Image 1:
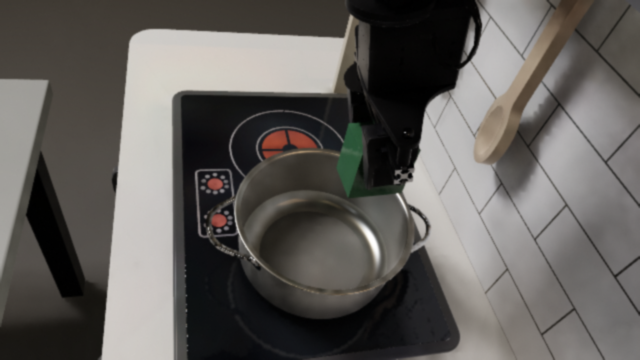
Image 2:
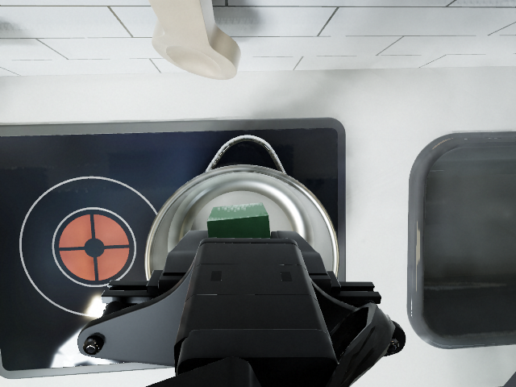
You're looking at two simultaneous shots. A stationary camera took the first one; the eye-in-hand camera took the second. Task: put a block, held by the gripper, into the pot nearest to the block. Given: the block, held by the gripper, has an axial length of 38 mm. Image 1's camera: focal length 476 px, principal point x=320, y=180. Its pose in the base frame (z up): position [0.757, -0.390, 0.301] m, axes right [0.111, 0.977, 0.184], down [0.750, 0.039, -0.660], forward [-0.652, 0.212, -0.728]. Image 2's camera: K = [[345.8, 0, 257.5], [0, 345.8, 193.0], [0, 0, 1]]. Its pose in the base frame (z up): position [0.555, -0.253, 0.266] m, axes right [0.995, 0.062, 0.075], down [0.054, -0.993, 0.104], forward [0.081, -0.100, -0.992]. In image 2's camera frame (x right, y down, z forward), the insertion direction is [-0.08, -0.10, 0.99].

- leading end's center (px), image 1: x=368, y=180
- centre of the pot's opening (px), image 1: x=326, y=212
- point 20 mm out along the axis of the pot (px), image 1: x=332, y=192
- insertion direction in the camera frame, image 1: [-0.18, 0.66, 0.73]
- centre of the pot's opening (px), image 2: x=244, y=262
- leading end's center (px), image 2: x=240, y=238
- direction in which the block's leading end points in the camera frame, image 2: [-0.06, -0.12, 0.99]
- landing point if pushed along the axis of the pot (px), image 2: x=239, y=227
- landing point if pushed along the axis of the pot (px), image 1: x=357, y=208

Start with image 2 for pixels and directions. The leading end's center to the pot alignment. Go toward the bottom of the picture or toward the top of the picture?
down

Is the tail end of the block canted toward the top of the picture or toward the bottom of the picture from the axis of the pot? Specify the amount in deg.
down, 1°

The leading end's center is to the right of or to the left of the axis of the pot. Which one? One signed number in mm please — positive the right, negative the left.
-2.6
